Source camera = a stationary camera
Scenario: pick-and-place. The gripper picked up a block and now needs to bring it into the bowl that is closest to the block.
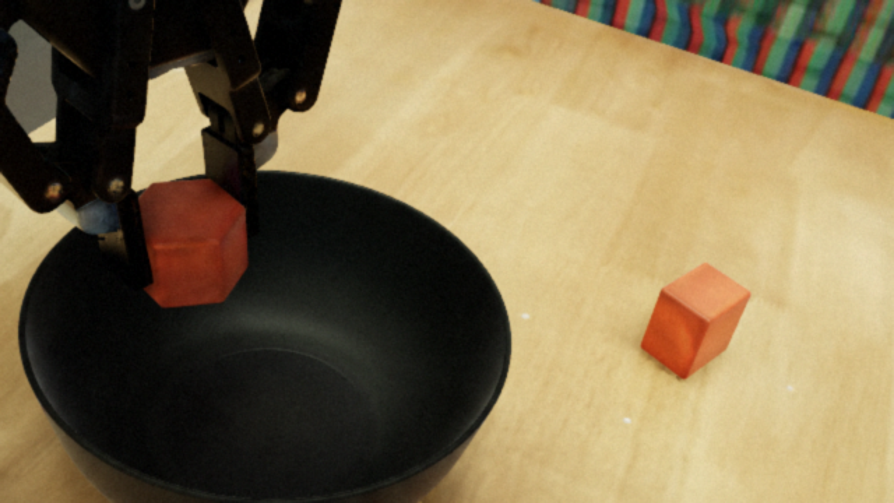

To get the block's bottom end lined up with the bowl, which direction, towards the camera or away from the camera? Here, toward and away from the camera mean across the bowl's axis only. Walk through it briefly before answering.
Lower end at [190, 273], bowl at [278, 304]
Gap along the axis ≈ 7.1 mm
Pushed straight in, it lands at [190, 288]
Its miss has a component of 14.3 px away from the camera
Scale that way ≈ 1.87 px/mm
Offset = 14.3 / 1.87 = 7.6 mm
Final answer: towards
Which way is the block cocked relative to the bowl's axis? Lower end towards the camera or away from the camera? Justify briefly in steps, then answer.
Lower end at [190, 273]
20 mm back along its center line: [186, 229]
If it were straight, that would be at [190, 228]
The difference has a component of 1.0 px towards the camera
At about 1.82 px/mm, that's 1.0 / 1.82 = 0.5 mm
Its top leans asin(0.5 / 20) = 1° that way, so its lower end points away from the camera
Final answer: away
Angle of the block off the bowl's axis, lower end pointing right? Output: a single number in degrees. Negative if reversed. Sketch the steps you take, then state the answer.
Lower end at [190, 273]
20 mm back along its center line: [186, 229]
If it were straight, that would be at [190, 228]
The difference has a component of 3.7 px left
At about 3.05 px/mm, that's 3.7 / 3.05 = 1.2 mm
Its top leans asin(1.2 / 20) = 3° that way, so its lower end points right
Final answer: 3
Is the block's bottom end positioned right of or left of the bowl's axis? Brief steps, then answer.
Lower end at [190, 273], bowl at [278, 304]
Gap along the axis ≈ 7.1 mm
Pushed straight in, it lands at [190, 288]
Its miss has a component of 88.1 px left
Scale that way ≈ 2.86 px/mm
Offset = 88.1 / 2.86 = 30.8 mm
Final answer: left
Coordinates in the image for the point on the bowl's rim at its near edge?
[281, 498]
